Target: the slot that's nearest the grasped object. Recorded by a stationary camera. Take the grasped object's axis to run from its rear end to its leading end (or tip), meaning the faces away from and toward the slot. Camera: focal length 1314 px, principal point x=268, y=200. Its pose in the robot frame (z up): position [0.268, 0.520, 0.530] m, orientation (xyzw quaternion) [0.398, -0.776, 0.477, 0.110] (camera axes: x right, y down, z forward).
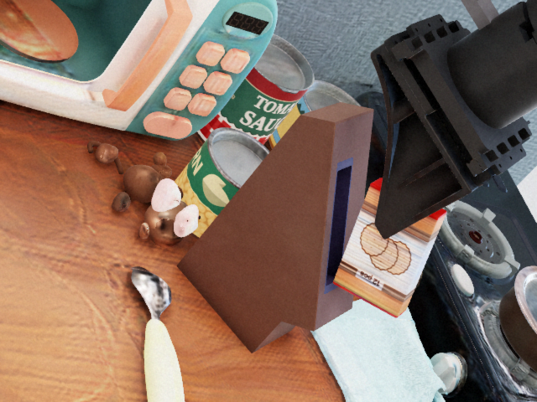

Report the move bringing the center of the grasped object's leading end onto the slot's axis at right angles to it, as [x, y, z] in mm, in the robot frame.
[0.0, 0.2, 0.0]
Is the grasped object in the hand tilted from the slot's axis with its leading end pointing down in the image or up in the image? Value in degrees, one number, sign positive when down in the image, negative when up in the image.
-13
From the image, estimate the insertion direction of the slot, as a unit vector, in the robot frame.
[0.82, -0.01, -0.57]
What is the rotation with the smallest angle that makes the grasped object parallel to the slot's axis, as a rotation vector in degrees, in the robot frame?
[-2, 15, -3]
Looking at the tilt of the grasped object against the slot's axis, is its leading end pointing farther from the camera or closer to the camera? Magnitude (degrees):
9° closer
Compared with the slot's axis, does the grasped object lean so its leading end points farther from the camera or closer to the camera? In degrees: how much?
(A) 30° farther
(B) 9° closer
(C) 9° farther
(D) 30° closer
B
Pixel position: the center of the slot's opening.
x=338, y=226
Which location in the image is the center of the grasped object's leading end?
x=356, y=230
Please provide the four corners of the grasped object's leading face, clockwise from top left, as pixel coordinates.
x=370, y=182, x=381, y=176, x=342, y=275, x=331, y=283
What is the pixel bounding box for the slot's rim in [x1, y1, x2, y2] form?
[325, 165, 351, 286]
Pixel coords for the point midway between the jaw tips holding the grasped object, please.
x=384, y=226
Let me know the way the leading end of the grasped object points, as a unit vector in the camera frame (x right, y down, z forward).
[-0.83, -0.45, 0.33]
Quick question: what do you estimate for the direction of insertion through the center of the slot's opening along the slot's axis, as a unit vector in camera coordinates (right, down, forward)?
[-0.85, -0.22, 0.48]
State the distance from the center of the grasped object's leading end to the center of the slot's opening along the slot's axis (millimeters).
12.6
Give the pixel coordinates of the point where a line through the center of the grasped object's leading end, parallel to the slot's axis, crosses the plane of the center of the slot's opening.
x=338, y=226
